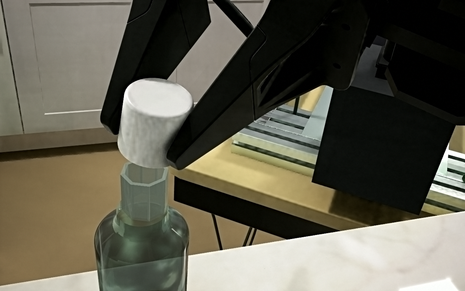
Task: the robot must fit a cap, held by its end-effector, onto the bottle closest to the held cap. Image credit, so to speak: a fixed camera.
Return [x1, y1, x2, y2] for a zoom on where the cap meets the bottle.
[60, 60, 250, 250]
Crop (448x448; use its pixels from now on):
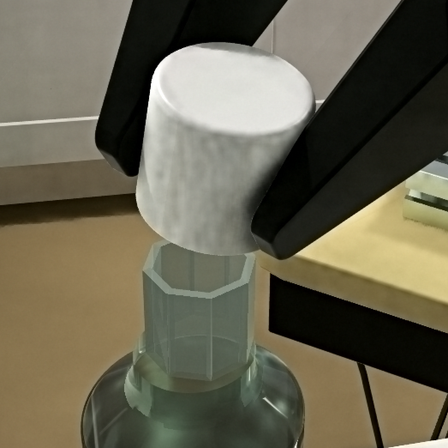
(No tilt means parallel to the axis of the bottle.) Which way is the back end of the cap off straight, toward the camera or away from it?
Toward the camera, by 6°.
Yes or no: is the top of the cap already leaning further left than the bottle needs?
no
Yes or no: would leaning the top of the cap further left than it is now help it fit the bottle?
yes
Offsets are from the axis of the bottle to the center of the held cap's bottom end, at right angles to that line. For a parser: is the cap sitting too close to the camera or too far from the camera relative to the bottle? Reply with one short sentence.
It is too close to the camera.
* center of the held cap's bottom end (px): x=215, y=202
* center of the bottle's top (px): x=199, y=262
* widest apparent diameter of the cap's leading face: 158 px
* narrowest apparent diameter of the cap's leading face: 102 px
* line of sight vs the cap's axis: 49°
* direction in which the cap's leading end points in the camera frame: [-0.23, 0.75, 0.62]
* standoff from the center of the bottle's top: 16.7 mm
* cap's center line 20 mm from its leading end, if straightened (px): x=215, y=83
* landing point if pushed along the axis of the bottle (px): x=215, y=290
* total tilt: 9°
